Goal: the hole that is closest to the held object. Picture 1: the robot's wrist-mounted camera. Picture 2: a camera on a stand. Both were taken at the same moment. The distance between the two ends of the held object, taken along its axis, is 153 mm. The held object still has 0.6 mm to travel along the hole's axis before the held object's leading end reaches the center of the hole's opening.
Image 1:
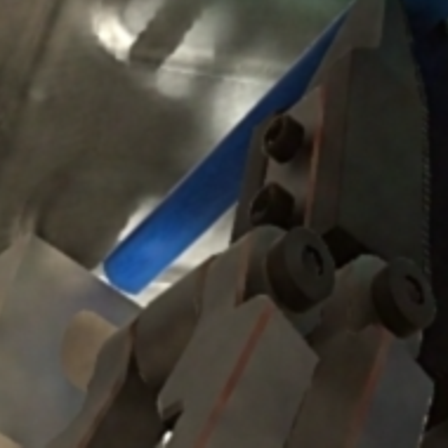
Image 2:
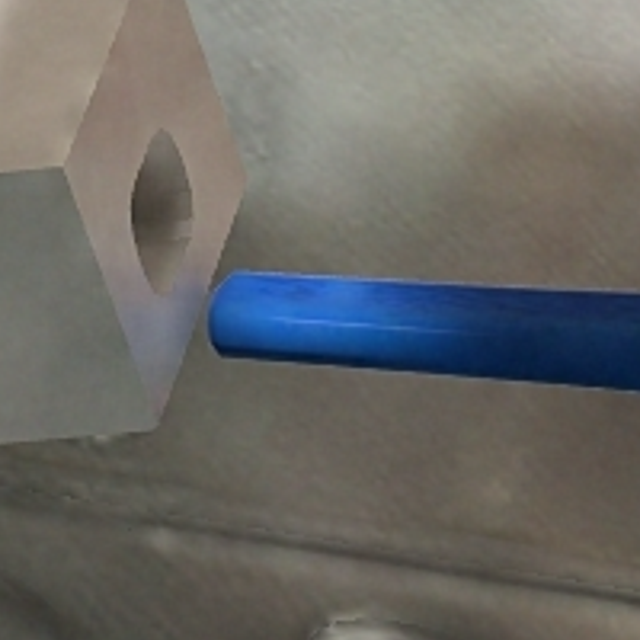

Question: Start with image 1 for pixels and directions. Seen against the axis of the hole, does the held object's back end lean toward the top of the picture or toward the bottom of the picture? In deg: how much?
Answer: up, 7°
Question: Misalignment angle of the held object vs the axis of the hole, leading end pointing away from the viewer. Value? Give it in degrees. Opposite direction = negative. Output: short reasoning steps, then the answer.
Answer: Leading end at (117, 279)
30 mm back along its center line: (226, 175)
If it were straight, that would be at (223, 204)
The difference has a component of 17.9 px away from the viewer
At about 4.11 px/mm, that's 17.9 / 4.11 = 4.4 mm
Its back end leans asin(4.4 / 30) = 8° that way, so its leading end points toward the viewer
Final answer: -8
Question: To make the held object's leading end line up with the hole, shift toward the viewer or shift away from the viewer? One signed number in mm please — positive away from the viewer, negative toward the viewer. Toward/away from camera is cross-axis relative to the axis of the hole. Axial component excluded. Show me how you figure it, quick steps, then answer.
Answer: Image 1: leading end at (117, 279), hole at (100, 358)
Image 2: leading end at (212, 314), hole at (162, 212)
Let g be the gap along the axis, d the offset away from image 1's camera, and s the offset downward in image 1
s ≈ -8.8 mm
In image 1 it looks 7.3 mm out along the axis: 0.63 g + 0.78 d + 0.03 s = 7.3
In image 2 it looks 3.6 mm out along the axis: 0.94 g - 0.01 d - 0.35 s = 3.6
Solving: g = 0.7 mm, d = 9.2 mm
Final answer: -9.2
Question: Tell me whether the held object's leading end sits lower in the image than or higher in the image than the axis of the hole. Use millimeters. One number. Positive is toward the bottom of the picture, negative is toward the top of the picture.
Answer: -8.8
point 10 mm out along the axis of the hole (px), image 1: (136, 334)
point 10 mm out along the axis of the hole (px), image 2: (268, 201)
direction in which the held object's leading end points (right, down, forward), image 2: [-0.96, -0.05, 0.27]
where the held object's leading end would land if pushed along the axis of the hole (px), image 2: (206, 314)
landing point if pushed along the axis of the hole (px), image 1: (115, 281)
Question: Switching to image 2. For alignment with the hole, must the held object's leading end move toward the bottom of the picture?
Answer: no
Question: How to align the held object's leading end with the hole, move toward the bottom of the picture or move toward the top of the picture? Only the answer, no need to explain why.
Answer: up
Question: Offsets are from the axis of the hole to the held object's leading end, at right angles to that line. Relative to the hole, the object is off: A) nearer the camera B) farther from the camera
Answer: B
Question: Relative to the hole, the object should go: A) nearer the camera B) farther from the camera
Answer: A
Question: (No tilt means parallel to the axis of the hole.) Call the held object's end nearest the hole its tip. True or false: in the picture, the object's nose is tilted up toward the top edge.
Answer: True
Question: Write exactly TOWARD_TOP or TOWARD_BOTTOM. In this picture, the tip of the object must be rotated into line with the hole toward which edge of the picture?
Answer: TOWARD_BOTTOM
